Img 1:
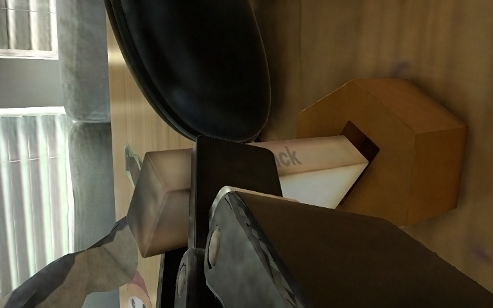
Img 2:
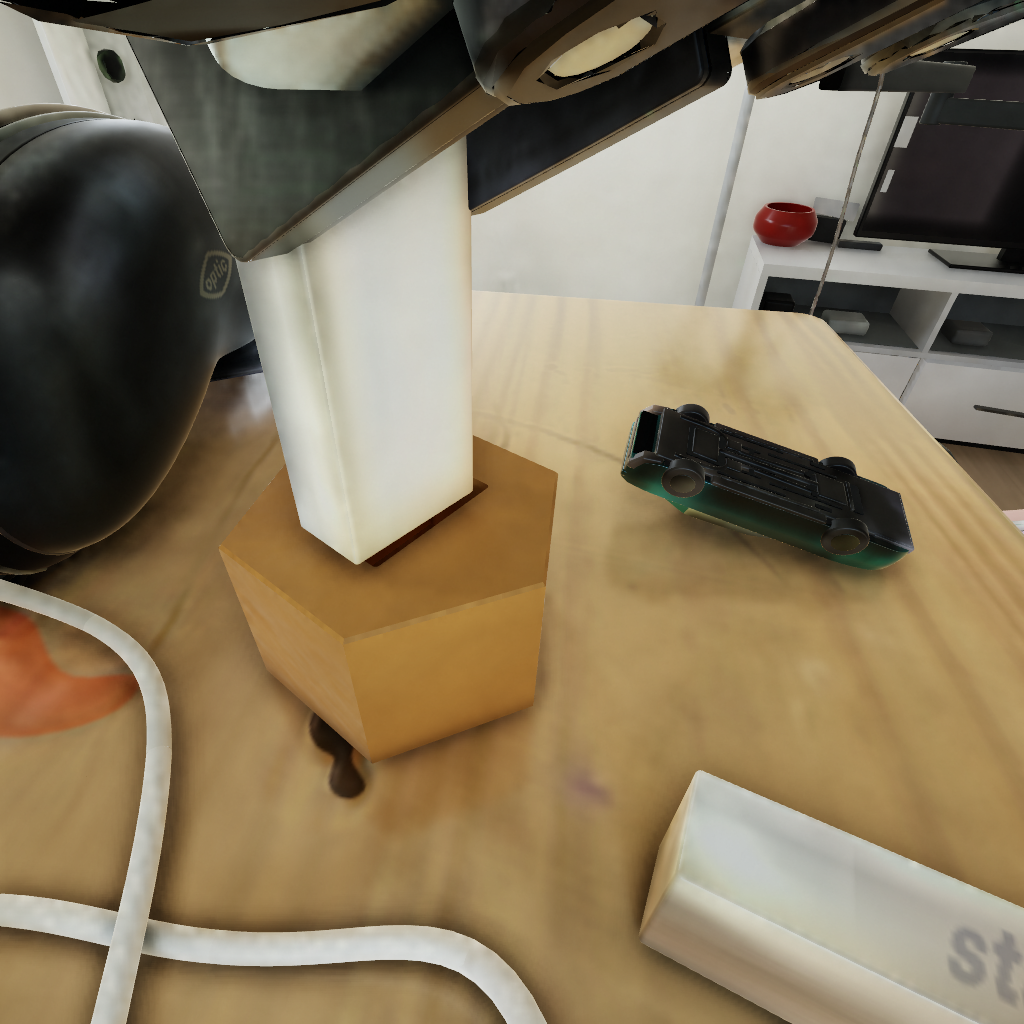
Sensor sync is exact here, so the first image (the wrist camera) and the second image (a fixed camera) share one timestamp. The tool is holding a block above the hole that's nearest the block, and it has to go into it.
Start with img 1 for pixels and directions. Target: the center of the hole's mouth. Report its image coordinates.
(345, 163)
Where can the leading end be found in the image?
(338, 174)
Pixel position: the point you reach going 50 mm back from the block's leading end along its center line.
(225, 193)
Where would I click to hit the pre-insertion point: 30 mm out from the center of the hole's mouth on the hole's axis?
(283, 175)
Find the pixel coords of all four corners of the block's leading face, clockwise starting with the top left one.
(344, 134), (370, 162), (333, 212), (311, 185)
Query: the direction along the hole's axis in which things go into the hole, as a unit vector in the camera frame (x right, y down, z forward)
[0.80, -0.11, 0.59]
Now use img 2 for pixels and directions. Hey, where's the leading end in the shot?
(391, 508)
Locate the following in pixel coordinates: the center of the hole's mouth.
(404, 504)
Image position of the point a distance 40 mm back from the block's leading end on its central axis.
(362, 257)
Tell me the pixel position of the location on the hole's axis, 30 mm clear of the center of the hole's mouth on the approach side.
(386, 340)
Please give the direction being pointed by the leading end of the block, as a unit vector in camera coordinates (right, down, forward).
[-0.04, 0.79, 0.61]
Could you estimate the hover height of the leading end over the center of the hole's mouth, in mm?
2.0 mm
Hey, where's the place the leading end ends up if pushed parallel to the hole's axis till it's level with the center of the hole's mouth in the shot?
(392, 517)
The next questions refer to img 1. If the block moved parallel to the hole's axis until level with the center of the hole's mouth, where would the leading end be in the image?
(342, 173)
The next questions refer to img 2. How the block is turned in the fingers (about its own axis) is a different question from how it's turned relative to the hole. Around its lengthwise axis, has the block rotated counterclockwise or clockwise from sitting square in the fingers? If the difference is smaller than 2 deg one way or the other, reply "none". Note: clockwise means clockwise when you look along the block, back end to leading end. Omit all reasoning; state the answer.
none
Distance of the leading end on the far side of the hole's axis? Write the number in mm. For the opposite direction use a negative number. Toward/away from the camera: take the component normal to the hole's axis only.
-3.4
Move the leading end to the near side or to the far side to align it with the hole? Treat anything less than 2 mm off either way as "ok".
far side
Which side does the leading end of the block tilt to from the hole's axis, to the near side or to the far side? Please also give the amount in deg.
near side, 1.4 deg
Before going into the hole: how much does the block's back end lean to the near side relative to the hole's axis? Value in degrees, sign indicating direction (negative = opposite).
-1.4
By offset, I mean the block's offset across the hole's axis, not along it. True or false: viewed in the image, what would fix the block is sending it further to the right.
True
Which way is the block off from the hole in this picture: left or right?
left
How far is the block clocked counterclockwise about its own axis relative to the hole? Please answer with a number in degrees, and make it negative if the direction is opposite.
-1.6
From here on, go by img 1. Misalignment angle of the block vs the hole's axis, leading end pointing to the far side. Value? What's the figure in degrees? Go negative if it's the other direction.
0.5
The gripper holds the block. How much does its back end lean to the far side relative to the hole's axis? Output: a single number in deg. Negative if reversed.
-0.5
